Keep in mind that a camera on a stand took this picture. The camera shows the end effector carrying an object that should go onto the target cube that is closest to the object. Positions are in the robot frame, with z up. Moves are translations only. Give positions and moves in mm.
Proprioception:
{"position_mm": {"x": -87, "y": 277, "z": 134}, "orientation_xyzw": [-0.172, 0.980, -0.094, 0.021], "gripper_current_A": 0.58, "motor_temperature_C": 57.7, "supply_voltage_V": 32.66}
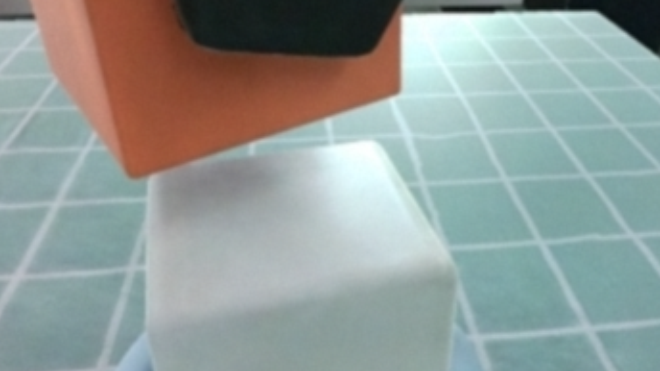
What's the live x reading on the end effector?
-87 mm

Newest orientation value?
[-0.172, 0.980, -0.094, 0.021]

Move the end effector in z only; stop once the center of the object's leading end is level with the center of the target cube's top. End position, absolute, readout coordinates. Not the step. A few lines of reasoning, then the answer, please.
Now at {"x": -87, "y": 277, "z": 134}
Move by {"x": 0, "y": 0, "z": -11}
x: -87 + 0 = -87
y: 277 + 0 = 277
z: 134 - 11 = 123
Answer: {"x": -87, "y": 277, "z": 123}

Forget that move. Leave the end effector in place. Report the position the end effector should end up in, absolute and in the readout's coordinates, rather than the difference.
{"x": -87, "y": 277, "z": 134}
